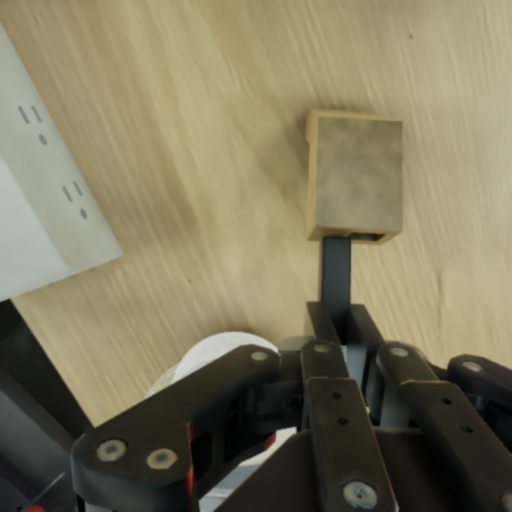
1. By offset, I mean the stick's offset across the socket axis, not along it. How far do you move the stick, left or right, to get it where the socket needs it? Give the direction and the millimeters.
11.7 mm right

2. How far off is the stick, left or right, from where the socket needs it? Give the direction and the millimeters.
11.7 mm left
